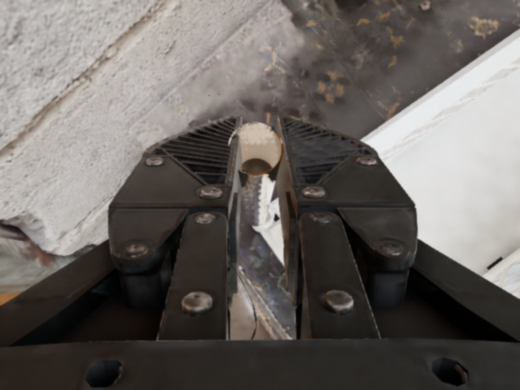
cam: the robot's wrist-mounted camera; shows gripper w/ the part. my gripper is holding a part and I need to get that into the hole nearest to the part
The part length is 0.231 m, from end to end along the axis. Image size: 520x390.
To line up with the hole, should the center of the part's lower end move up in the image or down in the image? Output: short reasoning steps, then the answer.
Leading end at (256, 216), hole at (262, 213)
Gap along the axis ≈ 4.8 mm
Pushed straight in, it lands at (256, 217)
Its miss has a component of 4.7 px down in the image
Scale that way ≈ 1.2 px/mm
Offset = 4.7 / 1.2 = 3.9 mm
=> Up

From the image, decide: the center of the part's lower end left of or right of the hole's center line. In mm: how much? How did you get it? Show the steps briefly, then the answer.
Leading end at (256, 216), hole at (262, 213)
Gap along the axis ≈ 4.8 mm
Pushed straight in, it lands at (256, 217)
Its miss has a component of 6.0 px left
Scale that way ≈ 1.21 px/mm
Offset = 6.0 / 1.21 = 5.0 mm
=> Left, 5.0 mm

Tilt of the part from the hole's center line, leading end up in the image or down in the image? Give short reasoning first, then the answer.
Leading end at (256, 216)
50 mm back along its center line: (256, 211)
If it were straight, that would be at (256, 206)
The difference has a component of 4.9 px down in the image
At about 1.41 px/mm, that's 4.9 / 1.41 = 3.5 mm
Its back end leans asin(3.5 / 50) = 4° that way, so its leading end points up in the image
=> Up
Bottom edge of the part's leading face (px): (256, 226)
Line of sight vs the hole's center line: 9 degrees
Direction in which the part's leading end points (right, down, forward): [-0.01, 0.13, 0.99]
